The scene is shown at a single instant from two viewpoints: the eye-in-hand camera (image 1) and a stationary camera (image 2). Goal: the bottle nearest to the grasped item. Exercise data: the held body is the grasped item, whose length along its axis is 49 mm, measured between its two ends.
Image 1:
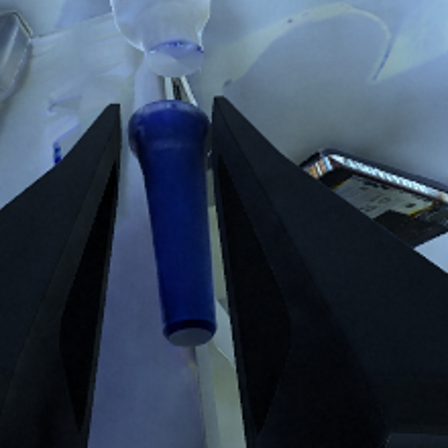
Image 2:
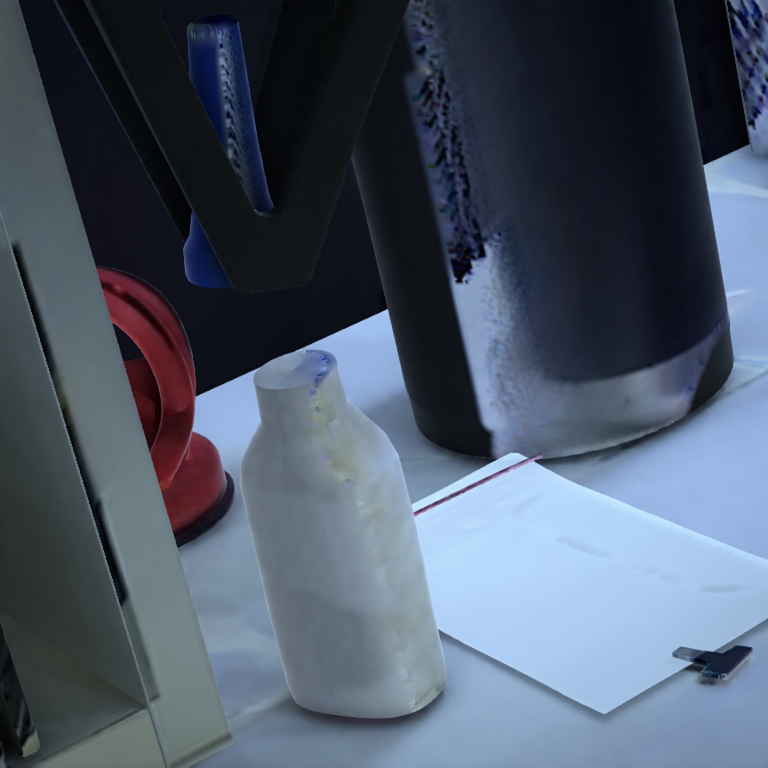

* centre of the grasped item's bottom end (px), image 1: (168, 126)
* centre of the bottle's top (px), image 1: (175, 59)
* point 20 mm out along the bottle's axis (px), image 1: (183, 111)
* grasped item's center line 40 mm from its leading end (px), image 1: (186, 285)
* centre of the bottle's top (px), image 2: (294, 368)
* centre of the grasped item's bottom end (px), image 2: (241, 269)
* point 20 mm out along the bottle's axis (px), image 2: (270, 274)
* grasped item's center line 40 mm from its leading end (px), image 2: (210, 69)
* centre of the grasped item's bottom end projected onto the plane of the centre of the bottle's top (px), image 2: (268, 369)
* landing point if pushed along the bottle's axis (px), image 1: (162, 70)

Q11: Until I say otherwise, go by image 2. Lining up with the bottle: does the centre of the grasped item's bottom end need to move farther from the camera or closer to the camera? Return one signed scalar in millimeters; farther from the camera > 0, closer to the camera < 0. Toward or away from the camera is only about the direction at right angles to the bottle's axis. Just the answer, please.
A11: -3.3

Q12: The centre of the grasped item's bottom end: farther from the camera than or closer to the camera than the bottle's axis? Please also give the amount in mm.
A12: farther, 3.3 mm

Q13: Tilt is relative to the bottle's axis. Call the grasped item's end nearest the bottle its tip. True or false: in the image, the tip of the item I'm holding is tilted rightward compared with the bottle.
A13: False

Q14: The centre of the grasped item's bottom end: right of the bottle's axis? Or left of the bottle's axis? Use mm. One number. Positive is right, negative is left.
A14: -5.1

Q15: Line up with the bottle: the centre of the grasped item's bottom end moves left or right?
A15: right

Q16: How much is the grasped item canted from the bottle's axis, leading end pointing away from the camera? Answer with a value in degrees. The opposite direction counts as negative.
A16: -1
